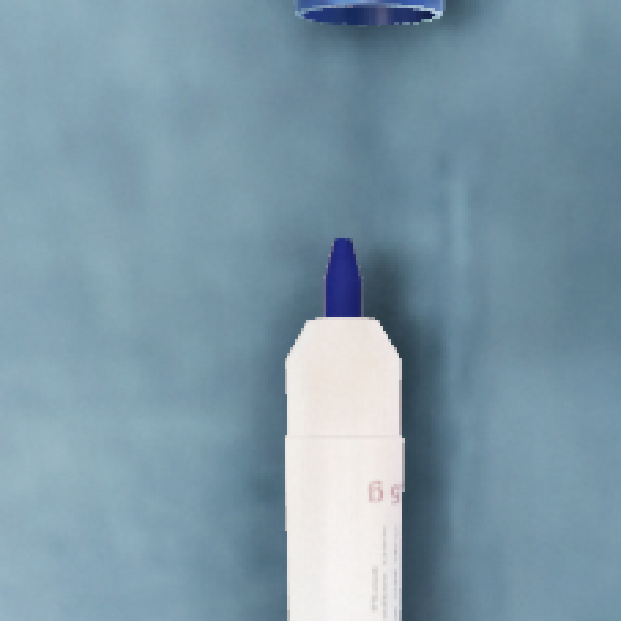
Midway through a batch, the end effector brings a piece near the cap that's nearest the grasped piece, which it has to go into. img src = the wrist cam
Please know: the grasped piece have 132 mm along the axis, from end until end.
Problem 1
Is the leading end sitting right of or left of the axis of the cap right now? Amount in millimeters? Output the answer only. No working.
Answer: 2.7 mm left
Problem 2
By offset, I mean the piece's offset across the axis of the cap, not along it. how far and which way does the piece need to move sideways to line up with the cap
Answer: 2.7 mm right
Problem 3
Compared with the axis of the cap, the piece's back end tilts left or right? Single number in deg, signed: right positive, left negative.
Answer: 0
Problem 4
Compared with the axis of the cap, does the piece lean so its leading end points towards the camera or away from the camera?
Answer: Away
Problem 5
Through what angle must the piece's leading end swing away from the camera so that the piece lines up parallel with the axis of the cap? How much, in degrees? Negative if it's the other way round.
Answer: -10
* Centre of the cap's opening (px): (369, 15)
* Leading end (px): (342, 239)
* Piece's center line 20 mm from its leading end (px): (343, 435)
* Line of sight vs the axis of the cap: 84°
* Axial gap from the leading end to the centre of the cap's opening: 19.5 mm
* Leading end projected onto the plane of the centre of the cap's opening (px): (342, 12)
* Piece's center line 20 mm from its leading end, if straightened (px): (343, 432)
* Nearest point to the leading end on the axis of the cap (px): (367, 239)
